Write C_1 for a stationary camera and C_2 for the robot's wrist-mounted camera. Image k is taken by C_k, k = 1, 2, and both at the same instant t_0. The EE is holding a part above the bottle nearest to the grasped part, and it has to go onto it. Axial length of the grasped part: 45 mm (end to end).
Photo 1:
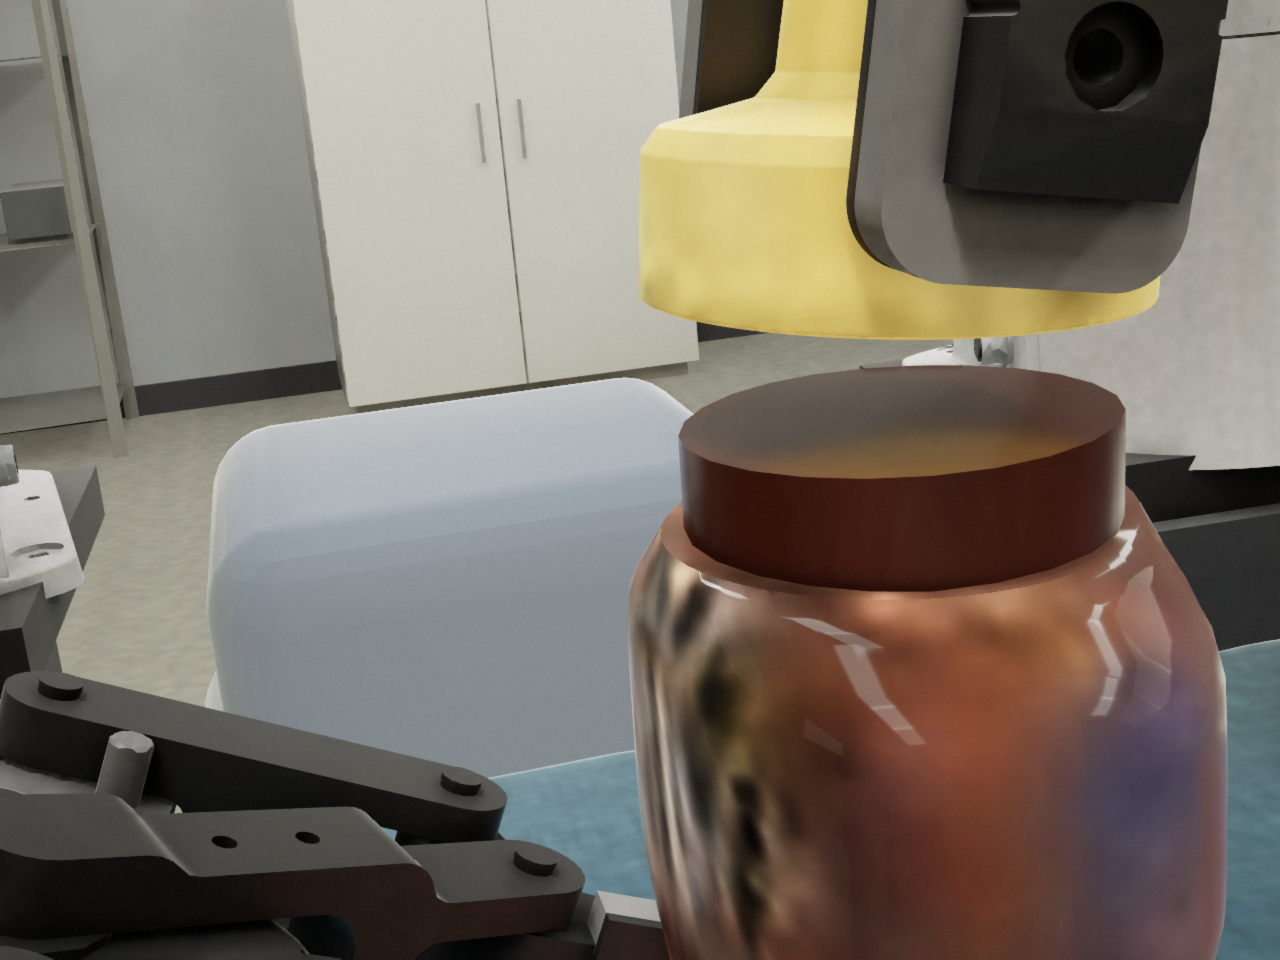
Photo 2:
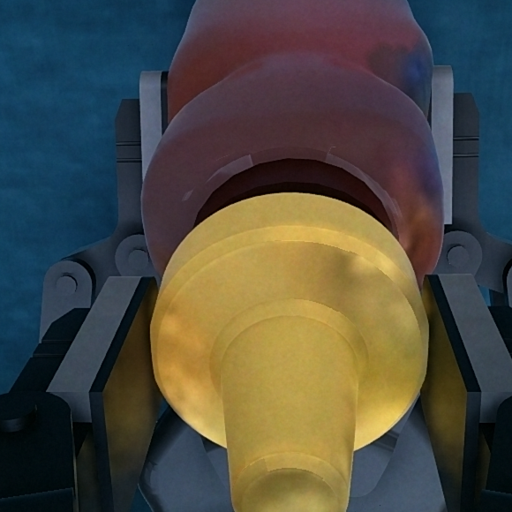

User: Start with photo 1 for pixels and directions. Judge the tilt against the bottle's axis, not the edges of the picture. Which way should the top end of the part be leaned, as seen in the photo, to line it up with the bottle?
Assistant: Left

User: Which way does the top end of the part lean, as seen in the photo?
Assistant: Right

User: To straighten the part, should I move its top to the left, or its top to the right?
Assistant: Top to the left
